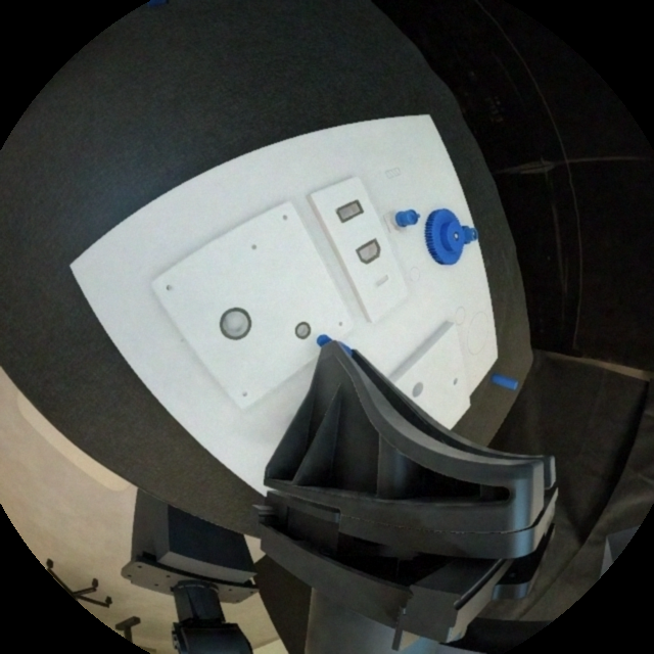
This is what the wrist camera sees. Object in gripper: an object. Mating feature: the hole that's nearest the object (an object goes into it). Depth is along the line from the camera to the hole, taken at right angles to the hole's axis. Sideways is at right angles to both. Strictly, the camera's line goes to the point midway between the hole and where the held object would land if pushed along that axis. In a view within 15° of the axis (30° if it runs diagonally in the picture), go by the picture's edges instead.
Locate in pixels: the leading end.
[322, 340]

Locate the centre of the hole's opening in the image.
[303, 330]

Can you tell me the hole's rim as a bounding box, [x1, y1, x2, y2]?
[297, 324, 308, 336]

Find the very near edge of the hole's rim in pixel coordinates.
[298, 328]

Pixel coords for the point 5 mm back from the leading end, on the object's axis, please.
[325, 342]

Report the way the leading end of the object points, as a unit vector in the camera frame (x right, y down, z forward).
[-0.40, -0.28, 0.88]

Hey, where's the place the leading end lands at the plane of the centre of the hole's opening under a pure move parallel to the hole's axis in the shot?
[306, 332]

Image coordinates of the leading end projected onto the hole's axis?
[318, 338]

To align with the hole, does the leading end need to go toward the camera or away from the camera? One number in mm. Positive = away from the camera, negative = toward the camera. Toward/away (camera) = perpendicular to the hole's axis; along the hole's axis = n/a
-3.0

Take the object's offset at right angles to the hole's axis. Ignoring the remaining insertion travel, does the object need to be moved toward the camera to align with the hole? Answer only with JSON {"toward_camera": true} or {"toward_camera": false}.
{"toward_camera": true}

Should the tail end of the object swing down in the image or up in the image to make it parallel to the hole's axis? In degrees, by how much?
Unclear from this view: somewhere between 19 deg up and 11 deg down. A closer look or another angle would help.

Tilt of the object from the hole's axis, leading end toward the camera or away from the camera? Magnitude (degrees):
Hard to tell from this view: probably between 28 deg toward and 5 deg away. A closer look or another angle would help.

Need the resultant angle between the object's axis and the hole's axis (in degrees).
7 deg
